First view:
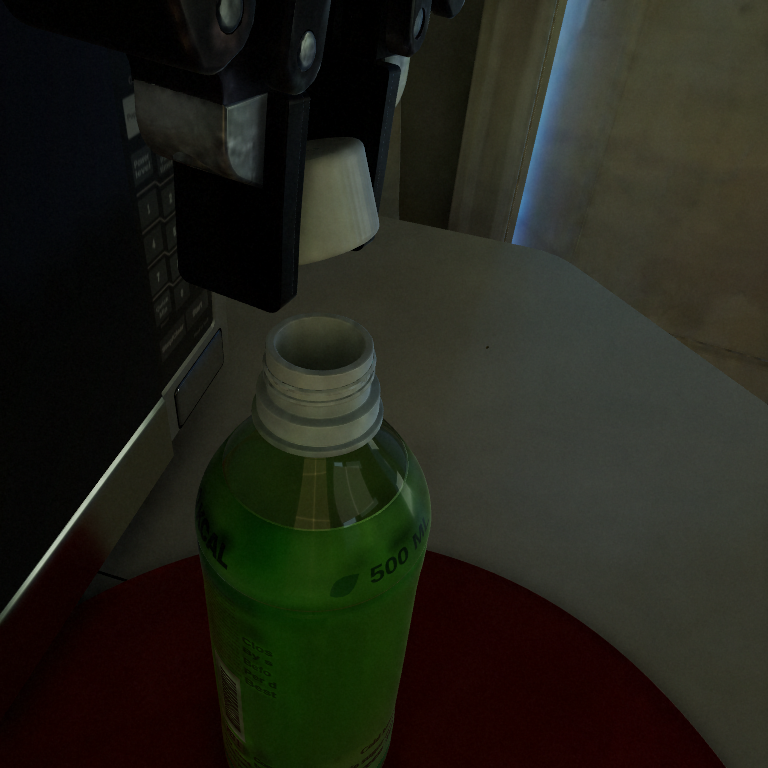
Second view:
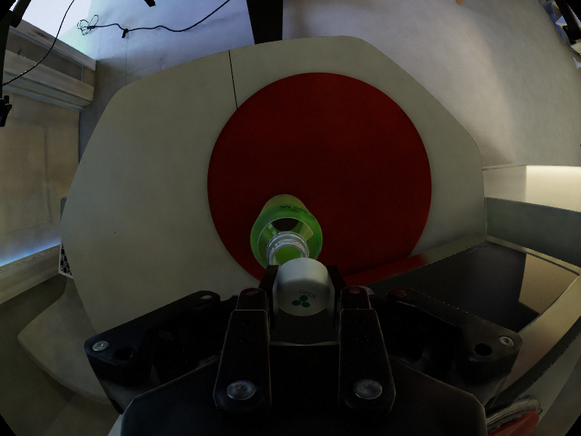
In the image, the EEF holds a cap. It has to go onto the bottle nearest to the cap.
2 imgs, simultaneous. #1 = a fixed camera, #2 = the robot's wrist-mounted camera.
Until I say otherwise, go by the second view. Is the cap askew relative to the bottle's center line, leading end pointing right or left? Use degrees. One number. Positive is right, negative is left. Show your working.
Leading end at (302, 277)
10 mm back along its center line: (302, 289)
If it were straight, that would be at (304, 284)
The difference has a component of 2.2 px left
At about 1.87 px/mm, that's 2.2 / 1.87 = 1.2 mm
Its rear end leans asin(1.2 / 10) = 7° that way, so its leading end points right
Answer: 7
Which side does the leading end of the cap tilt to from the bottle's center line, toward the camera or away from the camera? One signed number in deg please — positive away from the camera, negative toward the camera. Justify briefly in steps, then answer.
Leading end at (302, 277)
10 mm back along its center line: (302, 289)
If it were straight, that would be at (304, 284)
The difference has a component of 5.2 px away from the camera
At about 1.66 px/mm, that's 5.2 / 1.66 = 3.1 mm
Its rear end leans asin(3.1 / 10) = 18° that way, so its leading end points toward the camera
Answer: -18
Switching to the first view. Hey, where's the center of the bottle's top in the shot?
(320, 341)
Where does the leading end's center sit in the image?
(305, 244)
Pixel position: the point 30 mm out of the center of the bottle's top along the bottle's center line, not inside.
(323, 222)
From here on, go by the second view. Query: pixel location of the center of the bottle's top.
(288, 261)
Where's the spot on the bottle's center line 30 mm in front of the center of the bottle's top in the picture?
(290, 278)
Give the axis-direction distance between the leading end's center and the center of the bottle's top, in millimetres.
28.2 mm
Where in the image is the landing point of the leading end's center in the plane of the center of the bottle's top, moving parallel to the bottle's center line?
(299, 261)
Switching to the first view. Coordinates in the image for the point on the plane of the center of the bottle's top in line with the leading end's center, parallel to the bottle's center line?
(304, 358)
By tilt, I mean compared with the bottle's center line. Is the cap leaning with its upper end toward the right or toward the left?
Its upper end is leaning toward the left.
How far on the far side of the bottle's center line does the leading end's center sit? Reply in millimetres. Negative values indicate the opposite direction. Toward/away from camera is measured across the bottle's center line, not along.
-6.3
